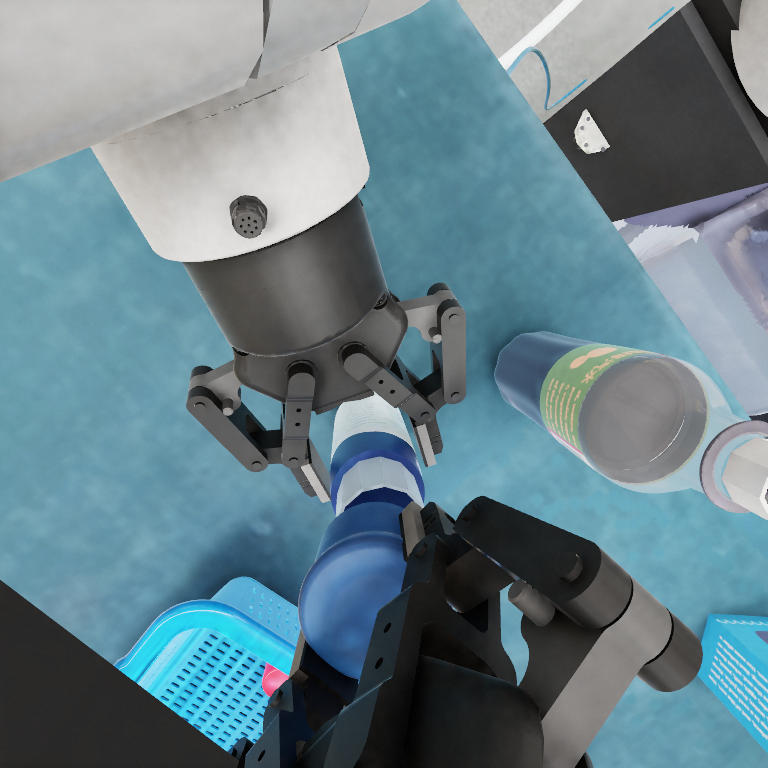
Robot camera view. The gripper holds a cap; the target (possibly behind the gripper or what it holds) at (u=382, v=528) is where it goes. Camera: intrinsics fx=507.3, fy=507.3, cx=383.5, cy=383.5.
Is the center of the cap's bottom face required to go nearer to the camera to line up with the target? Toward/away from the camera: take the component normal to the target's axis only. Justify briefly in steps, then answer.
Leading end at [376, 557], target at [382, 528]
Gap along the axis ≈ 17.3 mm
Pushed straight on, it lands at [374, 536]
Its miss has a component of 6.8 px further from the camera
Scale that way ≈ 2.2 px/mm
Offset = 6.8 / 2.2 = 3.1 mm
So: Yes

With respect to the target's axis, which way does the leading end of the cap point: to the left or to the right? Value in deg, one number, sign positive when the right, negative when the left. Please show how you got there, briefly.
Leading end at [376, 557]
30 mm back along its center line: [375, 601]
If it were straight, that would be at [381, 604]
The difference has a component of 5.1 px to the left
At about 3.04 px/mm, that's 5.1 / 3.04 = 1.7 mm
Its back end leans asin(1.7 / 30) = 3° that way, so its leading end points to the right
So: 3

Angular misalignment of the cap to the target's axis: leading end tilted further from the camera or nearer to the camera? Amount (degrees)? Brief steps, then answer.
Leading end at [376, 557]
30 mm back along its center line: [375, 601]
If it were straight, that would be at [381, 604]
The difference has a component of 4.1 px nearer to the camera
At about 2.73 px/mm, that's 4.1 / 2.73 = 1.5 mm
Its back end leans asin(1.5 / 30) = 3° that way, so its leading end points further from the camera
So: Further, 3°
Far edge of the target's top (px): [387, 570]
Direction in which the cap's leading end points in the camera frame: [0.00, -0.14, 0.99]
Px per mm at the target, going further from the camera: 2.2
